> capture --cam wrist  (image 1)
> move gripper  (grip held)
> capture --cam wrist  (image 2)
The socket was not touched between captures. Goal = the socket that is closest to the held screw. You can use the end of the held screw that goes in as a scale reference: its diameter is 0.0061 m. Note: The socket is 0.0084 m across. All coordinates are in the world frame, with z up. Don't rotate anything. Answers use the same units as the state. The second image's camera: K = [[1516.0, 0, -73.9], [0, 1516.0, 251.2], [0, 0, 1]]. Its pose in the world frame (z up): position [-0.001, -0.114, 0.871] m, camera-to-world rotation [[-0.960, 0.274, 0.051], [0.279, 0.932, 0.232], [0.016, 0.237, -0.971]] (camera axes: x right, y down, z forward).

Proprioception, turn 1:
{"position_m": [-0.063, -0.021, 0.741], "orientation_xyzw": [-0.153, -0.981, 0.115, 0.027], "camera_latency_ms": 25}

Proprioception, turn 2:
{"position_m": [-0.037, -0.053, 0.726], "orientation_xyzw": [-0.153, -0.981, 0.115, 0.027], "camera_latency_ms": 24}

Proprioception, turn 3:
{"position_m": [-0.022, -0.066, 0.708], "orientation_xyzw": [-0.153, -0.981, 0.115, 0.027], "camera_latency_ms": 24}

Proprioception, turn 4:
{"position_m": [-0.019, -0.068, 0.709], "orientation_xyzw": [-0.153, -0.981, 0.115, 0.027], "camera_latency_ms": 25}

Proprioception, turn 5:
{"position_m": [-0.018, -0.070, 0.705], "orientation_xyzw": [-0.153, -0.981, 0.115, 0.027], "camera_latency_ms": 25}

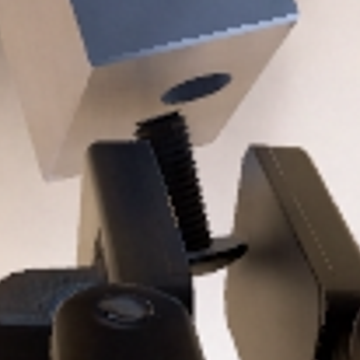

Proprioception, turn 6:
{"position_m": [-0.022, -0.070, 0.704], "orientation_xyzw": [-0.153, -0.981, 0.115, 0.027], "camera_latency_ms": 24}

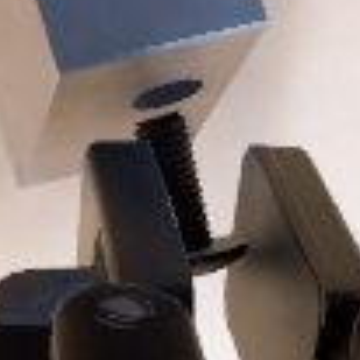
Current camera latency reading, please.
24 ms
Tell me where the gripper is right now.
[-0.022, -0.070, 0.704]
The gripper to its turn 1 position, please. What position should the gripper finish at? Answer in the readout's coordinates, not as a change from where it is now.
[-0.063, -0.021, 0.741]
